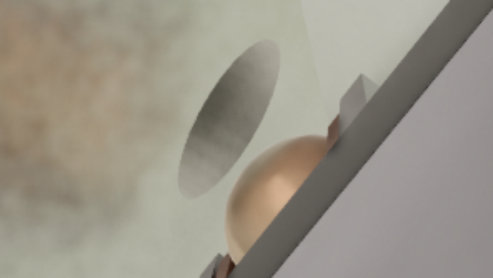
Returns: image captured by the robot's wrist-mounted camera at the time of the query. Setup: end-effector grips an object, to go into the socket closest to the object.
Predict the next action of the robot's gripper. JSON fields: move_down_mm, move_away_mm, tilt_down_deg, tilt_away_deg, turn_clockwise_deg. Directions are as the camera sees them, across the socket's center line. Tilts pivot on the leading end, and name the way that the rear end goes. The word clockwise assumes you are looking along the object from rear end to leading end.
{"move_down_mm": -3.2, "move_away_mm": 6.9, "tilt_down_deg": -13, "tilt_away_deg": 1, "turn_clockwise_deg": 0}
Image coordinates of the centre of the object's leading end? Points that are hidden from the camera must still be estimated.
(252, 165)
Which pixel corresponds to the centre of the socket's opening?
(230, 120)
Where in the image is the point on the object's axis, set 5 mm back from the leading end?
(284, 195)
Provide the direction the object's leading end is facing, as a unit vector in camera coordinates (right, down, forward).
[-0.68, -0.66, 0.31]
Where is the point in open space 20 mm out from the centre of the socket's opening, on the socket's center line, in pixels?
(378, 204)
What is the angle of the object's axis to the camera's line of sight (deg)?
73°
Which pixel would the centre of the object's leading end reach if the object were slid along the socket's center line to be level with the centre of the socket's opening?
(199, 134)
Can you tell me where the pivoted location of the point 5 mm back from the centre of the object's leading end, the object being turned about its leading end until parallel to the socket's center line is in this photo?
(290, 187)
